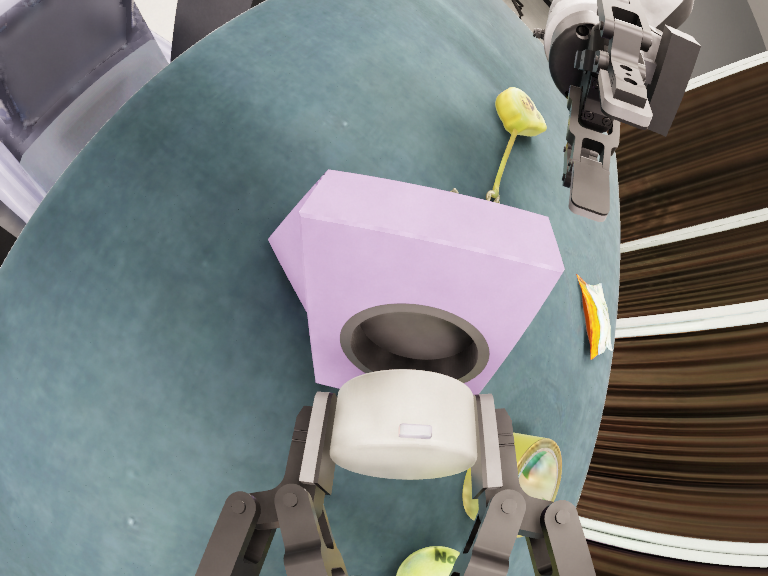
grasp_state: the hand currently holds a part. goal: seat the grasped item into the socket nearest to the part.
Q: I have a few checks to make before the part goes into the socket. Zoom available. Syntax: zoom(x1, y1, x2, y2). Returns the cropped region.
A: zoom(290, 210, 570, 490)
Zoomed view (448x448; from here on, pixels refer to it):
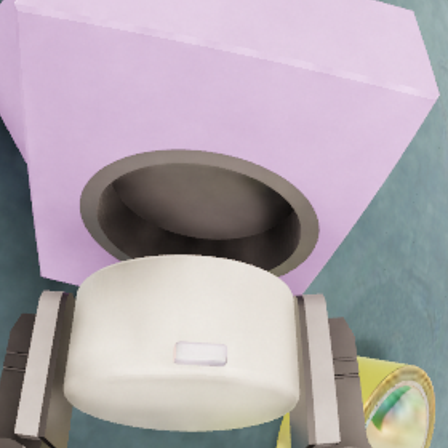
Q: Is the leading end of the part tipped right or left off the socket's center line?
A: Left
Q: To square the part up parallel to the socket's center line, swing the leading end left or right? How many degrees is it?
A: Right, 7°
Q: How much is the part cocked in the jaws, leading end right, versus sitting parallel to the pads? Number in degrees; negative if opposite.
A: 0
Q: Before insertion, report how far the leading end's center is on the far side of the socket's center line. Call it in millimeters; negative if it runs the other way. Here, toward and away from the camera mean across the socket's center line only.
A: -4.0
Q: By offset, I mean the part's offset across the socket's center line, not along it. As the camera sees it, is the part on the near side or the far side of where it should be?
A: the near side
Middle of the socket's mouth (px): (197, 230)
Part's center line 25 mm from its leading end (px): (181, 402)
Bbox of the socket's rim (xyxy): [96, 163, 301, 280]
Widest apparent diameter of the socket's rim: 206 px
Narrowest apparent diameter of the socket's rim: 114 px
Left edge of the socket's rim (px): (96, 214)
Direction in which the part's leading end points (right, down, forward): [0.06, -0.72, 0.69]
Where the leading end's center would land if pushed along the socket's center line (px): (198, 222)
